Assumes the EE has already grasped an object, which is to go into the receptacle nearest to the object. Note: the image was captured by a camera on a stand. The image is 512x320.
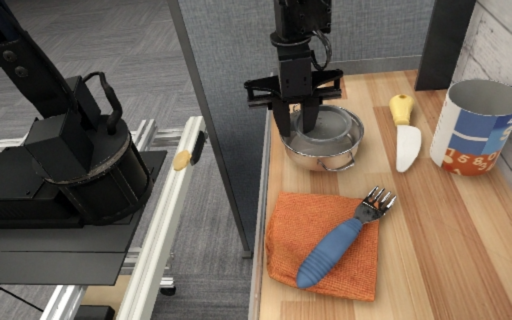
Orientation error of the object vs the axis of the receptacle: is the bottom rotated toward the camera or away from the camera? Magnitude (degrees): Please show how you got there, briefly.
Bottom at (322, 127)
10 mm back along its center line: (322, 120)
If it were straight, that would be at (322, 120)
The difference has a component of 0.3 px toward the camera
At about 0.55 px/mm, that's 0.3 / 0.55 = 0.5 mm
Its rear end leans asin(0.5 / 10) = 3° that way, so its bottom points away from the camera
Final answer: 3° away
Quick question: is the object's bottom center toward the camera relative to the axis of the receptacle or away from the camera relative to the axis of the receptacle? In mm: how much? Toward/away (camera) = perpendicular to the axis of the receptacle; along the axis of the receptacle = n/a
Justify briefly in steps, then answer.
Bottom at (322, 127), receptacle at (320, 128)
Gap along the axis ≈ 6.0 mm
Pushed straight in, it lands at (322, 131)
Its miss has a component of 2.9 px toward the camera
Scale that way ≈ 0.55 px/mm
Offset = 2.9 / 0.55 = 5.3 mm
Final answer: 5.3 mm toward
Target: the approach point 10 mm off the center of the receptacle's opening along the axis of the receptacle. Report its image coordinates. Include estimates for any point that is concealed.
(320, 121)
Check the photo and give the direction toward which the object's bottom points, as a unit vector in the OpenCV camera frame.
[0.13, 0.67, 0.73]
